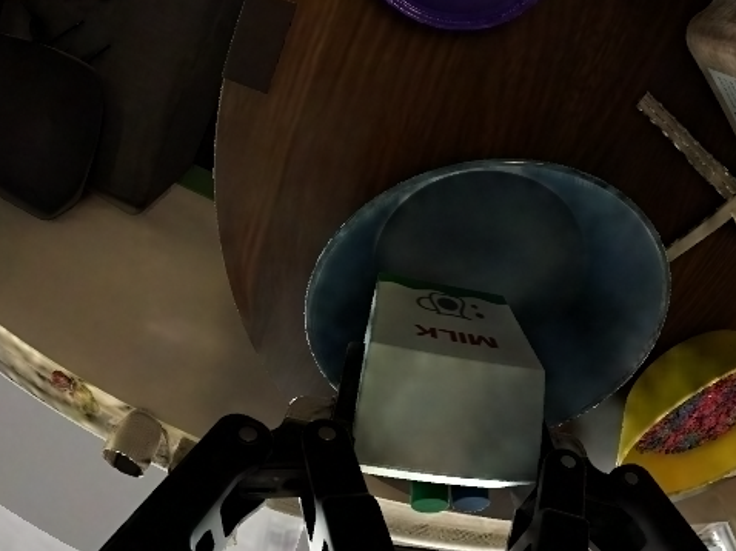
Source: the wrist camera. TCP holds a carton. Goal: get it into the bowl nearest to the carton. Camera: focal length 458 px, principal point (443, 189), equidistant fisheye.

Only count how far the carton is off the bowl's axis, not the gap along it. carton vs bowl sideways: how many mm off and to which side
28 mm, left

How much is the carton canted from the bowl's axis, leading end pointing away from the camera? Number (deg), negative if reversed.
+15

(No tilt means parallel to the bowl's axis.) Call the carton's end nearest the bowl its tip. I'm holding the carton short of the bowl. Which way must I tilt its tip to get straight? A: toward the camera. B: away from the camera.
A

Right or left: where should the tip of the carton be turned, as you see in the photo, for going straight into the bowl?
right

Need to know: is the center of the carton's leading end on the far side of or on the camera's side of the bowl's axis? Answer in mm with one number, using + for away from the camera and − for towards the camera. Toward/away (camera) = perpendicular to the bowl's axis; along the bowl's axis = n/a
-21

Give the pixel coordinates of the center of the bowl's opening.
(495, 338)

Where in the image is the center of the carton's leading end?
(428, 340)

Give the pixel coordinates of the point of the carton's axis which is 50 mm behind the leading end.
(438, 416)

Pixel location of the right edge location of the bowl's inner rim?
(664, 309)

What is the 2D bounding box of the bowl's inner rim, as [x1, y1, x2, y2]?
[310, 166, 664, 440]

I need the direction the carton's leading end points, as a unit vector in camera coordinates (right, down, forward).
[-0.09, -0.17, 0.98]

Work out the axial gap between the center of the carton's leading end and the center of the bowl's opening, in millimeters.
19 mm

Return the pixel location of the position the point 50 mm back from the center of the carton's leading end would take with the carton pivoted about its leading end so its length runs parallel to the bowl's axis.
(431, 444)

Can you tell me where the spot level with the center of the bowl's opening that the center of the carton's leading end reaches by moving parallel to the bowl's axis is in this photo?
(427, 310)
